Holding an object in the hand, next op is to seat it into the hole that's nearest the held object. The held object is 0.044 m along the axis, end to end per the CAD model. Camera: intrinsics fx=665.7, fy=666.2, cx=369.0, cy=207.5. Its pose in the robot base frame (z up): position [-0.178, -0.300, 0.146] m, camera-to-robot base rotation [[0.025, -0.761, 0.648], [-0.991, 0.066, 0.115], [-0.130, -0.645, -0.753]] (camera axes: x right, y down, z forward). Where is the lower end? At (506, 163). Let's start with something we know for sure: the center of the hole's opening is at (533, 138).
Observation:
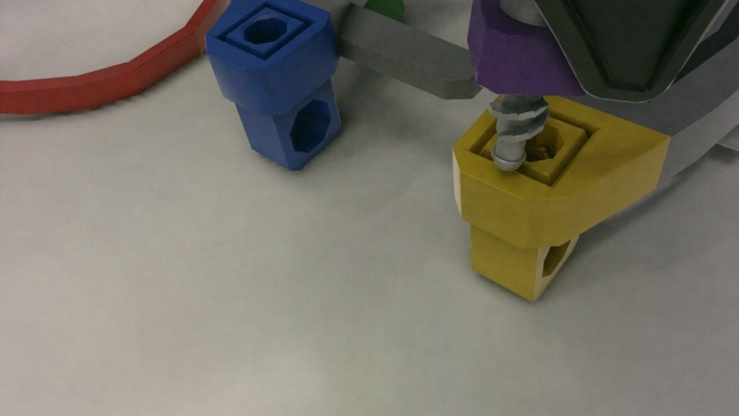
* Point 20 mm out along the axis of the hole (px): (539, 62)
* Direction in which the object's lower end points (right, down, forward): [-0.04, 0.73, 0.68]
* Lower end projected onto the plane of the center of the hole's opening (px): (506, 171)
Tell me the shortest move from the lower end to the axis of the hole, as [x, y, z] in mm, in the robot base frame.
[8.9, -6.8, 0.0]
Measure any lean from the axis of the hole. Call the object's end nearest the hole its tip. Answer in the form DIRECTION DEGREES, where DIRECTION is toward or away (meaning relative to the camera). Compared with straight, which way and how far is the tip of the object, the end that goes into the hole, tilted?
toward 8
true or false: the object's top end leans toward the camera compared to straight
false
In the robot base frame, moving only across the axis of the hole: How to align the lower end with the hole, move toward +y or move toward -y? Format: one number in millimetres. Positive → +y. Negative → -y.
-7
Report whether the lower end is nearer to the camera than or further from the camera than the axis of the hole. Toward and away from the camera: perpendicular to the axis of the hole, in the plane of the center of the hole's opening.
Nearer
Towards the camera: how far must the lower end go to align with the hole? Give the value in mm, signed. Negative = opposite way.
-10
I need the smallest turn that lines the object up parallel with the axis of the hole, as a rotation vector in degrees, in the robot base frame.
[-9, -7, 0]
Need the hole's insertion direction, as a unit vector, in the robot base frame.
[0.00, 0.00, -1.00]
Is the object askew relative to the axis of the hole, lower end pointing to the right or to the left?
Left
